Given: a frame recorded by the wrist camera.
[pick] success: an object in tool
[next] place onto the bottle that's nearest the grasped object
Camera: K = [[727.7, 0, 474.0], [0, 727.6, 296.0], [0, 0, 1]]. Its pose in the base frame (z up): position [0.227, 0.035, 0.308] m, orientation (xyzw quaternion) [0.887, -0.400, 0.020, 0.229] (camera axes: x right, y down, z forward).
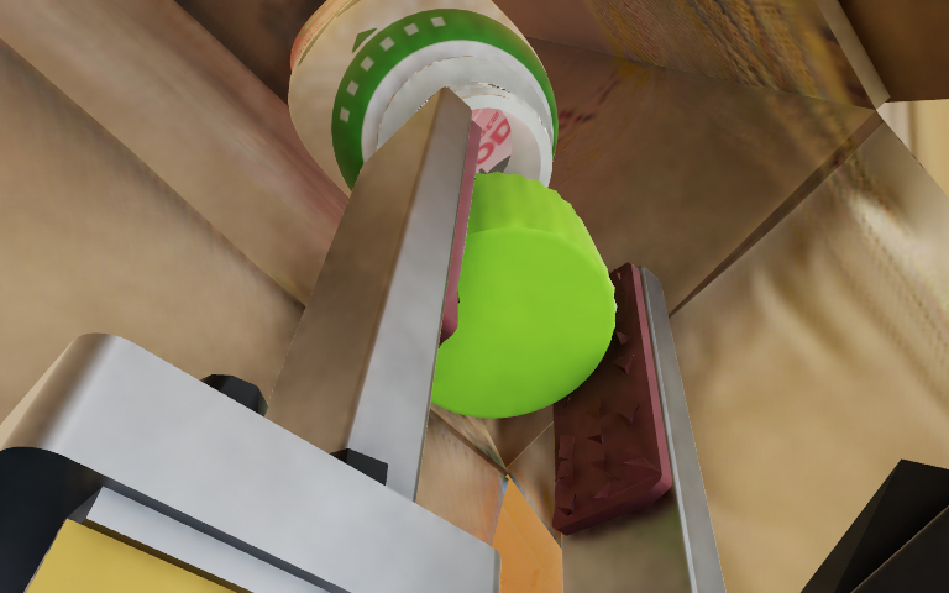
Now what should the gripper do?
Swing the object's rear end 6° to the right and 7° toward the top of the picture, pivoting on its leading end. Shift the object 5.0 mm to the right and 9.9 mm toward the top of the picture. Then push it straight on.
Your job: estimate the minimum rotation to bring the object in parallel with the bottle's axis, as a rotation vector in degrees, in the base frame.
[-1, 9, 0]
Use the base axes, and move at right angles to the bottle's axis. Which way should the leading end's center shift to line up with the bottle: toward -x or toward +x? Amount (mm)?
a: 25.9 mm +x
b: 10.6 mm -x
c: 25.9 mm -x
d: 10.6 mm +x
d
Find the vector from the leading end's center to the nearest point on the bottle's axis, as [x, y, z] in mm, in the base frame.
[10.6, 3.3, 0.0]
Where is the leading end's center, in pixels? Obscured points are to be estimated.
(487, 271)
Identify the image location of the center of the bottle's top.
(484, 168)
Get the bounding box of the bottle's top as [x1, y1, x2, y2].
[414, 95, 551, 235]
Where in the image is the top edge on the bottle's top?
(485, 94)
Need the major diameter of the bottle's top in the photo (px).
145 px
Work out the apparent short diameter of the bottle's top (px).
134 px
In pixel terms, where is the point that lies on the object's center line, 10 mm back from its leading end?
(497, 306)
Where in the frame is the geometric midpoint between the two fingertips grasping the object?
(519, 228)
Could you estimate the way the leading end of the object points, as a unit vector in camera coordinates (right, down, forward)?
[-0.12, -0.51, 0.85]
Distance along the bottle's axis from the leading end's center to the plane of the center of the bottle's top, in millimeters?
23.3 mm
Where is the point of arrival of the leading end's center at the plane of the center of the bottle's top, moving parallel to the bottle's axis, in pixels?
(456, 224)
